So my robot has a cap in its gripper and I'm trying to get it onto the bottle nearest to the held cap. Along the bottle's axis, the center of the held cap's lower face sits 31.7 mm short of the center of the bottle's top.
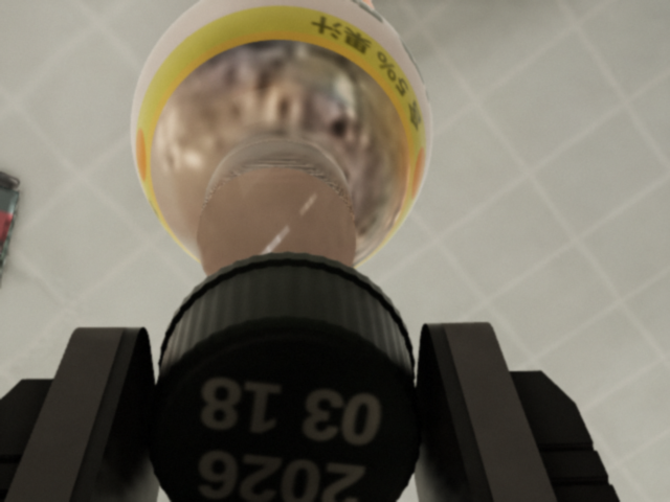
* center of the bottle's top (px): [276, 243]
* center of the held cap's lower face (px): [287, 367]
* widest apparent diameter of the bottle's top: 160 px
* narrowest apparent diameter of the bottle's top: 146 px
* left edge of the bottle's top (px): [195, 241]
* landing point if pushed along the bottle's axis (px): [289, 261]
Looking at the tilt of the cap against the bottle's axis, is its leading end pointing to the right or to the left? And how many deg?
0°
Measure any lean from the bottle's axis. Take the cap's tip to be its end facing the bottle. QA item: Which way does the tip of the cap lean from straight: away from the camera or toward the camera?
The tip leans 2° away from the camera.
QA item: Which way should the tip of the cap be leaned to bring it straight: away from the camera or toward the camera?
The tip should be leaned 2° toward the camera.
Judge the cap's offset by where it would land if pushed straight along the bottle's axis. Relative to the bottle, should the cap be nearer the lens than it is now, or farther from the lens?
Nearer
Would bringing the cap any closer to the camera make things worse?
No
